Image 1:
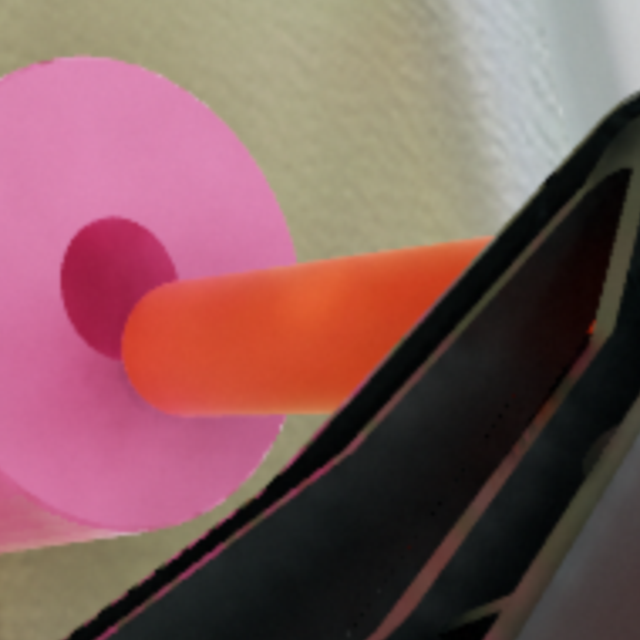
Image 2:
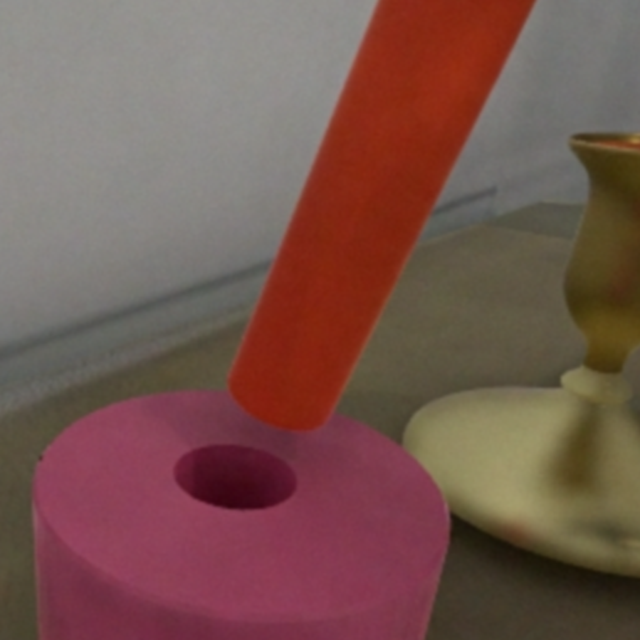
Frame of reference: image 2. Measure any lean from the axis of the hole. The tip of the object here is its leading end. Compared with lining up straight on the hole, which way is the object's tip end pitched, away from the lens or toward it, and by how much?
Away from the lens, 4°

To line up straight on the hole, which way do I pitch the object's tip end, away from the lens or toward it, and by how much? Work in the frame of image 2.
Toward the lens, 4°

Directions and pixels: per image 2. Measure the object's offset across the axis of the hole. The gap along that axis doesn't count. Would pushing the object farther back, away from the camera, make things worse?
Yes

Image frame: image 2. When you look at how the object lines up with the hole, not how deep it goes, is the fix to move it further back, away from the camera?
No

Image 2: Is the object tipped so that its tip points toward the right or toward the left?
Its tip points toward the left.

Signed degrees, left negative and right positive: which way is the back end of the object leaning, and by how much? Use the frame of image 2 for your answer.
+15°

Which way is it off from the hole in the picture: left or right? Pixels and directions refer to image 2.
Right

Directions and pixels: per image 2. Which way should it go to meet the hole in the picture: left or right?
Left

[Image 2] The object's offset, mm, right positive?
4 mm
